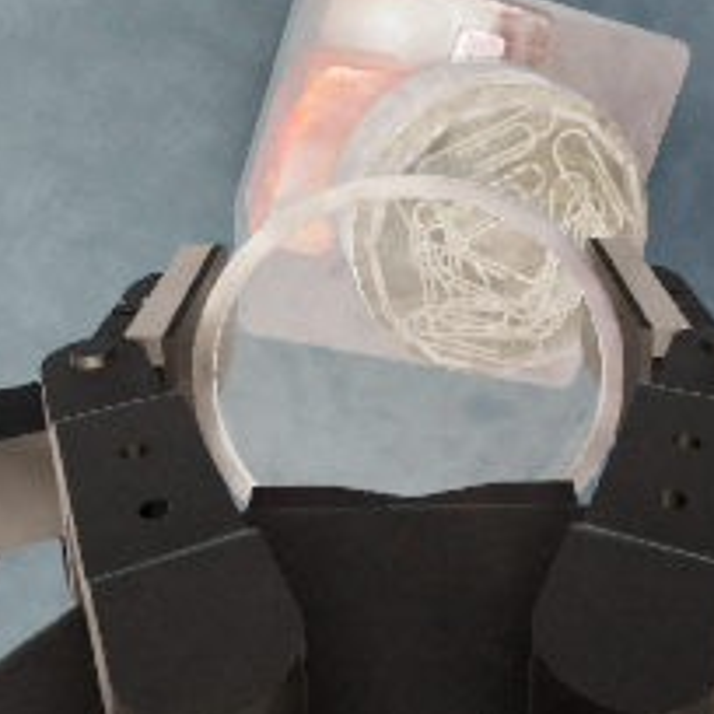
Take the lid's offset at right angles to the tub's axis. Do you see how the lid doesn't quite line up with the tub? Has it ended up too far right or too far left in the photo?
It's ended up too far left.

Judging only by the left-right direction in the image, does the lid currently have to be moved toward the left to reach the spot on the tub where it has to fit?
No

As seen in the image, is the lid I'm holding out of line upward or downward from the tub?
downward

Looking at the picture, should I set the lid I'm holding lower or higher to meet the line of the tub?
higher

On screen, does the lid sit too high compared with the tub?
No

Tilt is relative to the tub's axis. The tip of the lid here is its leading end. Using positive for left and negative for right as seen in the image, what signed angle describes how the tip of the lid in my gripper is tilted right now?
-11.2°

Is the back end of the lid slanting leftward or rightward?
It slants leftward.

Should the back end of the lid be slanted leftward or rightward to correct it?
It should be slanted rightward.
